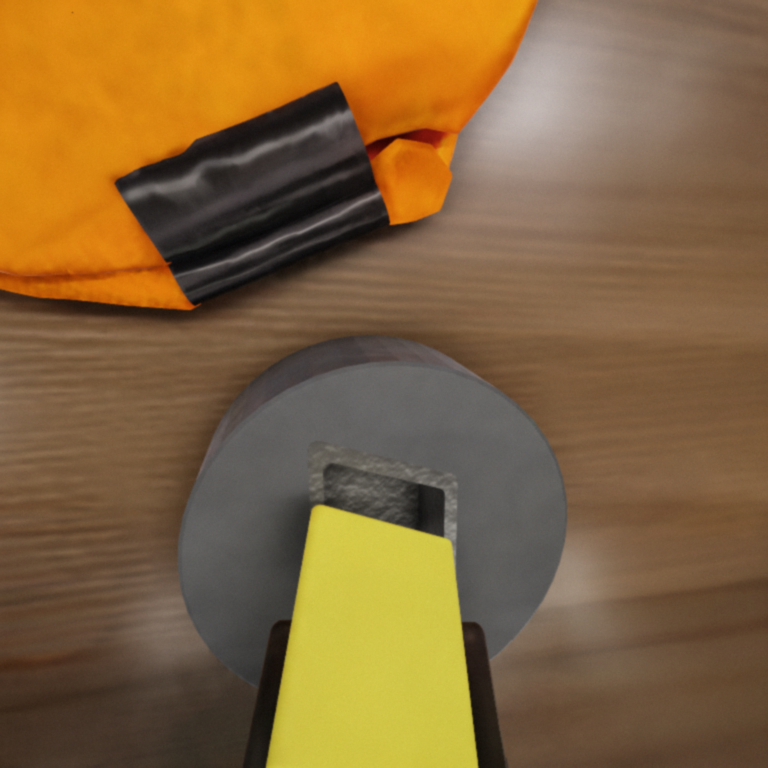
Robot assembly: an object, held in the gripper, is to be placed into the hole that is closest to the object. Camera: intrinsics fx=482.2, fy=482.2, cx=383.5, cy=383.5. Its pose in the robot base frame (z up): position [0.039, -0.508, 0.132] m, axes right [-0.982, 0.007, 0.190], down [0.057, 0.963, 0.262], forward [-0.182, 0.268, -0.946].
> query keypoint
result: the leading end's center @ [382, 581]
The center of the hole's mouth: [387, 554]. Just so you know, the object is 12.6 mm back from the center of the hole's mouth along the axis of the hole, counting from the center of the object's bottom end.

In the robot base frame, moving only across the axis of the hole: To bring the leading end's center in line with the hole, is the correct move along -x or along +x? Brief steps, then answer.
Move right ≈ 2.8 mm, along [-0.97, -0.25, 0.00]
Move farther from the camera ≈ 3.3 mm, along [-0.25, 0.97, 0.00]
x: 2.8 × -0.97 + 3.3 × -0.25 = -3.5 mm
So: -x
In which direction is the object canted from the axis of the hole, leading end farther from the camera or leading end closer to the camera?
Closer
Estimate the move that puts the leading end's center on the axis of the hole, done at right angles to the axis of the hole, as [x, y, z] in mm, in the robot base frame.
[-3.5, 2.5, 0.0]
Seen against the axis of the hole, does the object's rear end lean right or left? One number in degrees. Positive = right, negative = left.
-16
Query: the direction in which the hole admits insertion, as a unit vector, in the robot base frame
[0.00, 0.00, -1.00]
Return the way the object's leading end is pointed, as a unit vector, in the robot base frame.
[-0.20, -0.33, -0.92]
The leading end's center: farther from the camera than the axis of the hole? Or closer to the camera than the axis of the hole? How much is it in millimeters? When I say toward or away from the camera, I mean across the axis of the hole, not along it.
Closer, 3.3 mm
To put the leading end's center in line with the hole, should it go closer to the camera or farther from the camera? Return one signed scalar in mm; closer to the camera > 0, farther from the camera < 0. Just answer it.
-3.3
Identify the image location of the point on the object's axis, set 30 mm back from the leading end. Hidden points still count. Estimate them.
[379, 751]
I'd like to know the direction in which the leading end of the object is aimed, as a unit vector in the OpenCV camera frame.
[0.02, -0.57, 0.82]
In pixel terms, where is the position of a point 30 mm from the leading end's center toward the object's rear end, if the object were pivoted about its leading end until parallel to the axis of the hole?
[419, 709]
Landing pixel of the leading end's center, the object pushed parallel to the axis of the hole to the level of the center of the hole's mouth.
[372, 547]
